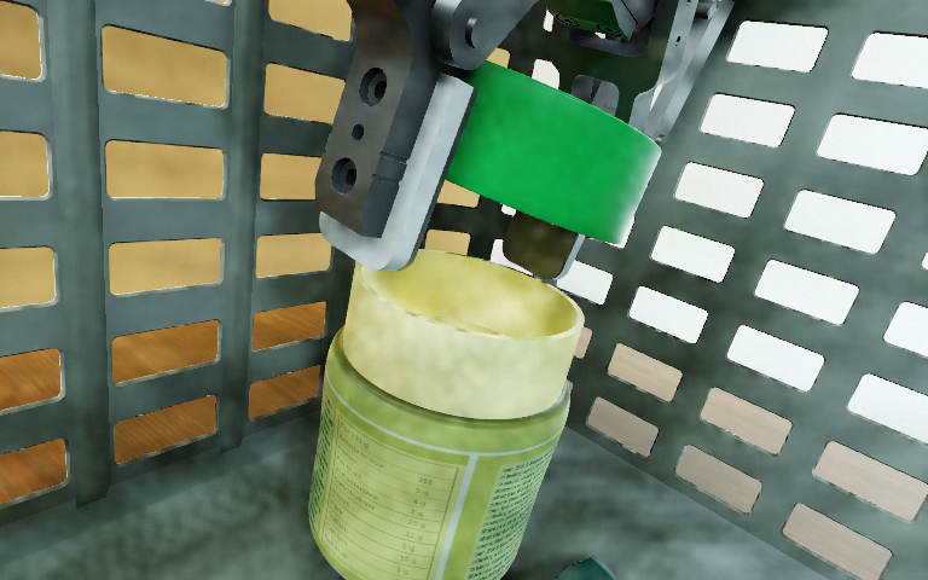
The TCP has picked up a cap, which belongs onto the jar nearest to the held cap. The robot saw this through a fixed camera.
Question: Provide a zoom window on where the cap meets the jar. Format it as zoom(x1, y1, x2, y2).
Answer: zoom(280, 40, 750, 510)
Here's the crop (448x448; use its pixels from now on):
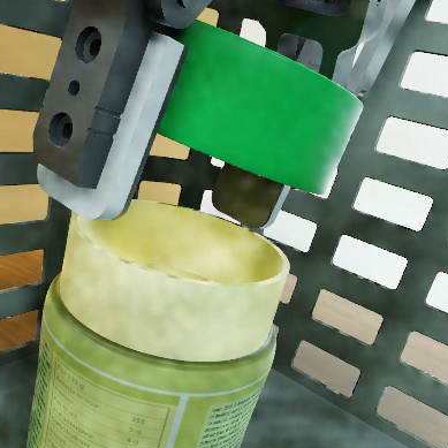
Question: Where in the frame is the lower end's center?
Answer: (201, 141)
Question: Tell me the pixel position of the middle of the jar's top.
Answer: (181, 235)
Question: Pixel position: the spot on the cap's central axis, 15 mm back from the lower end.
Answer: (224, 85)
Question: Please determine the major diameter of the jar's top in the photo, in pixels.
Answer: 224 px
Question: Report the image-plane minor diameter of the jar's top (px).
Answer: 71 px
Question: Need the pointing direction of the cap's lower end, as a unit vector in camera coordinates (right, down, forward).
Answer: [-0.38, 0.89, 0.25]
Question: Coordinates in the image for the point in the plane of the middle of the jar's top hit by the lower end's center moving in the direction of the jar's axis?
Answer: (179, 235)
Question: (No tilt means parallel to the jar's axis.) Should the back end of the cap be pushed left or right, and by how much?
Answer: Left, 9°
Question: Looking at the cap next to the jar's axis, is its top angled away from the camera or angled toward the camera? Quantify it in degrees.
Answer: away, 4°
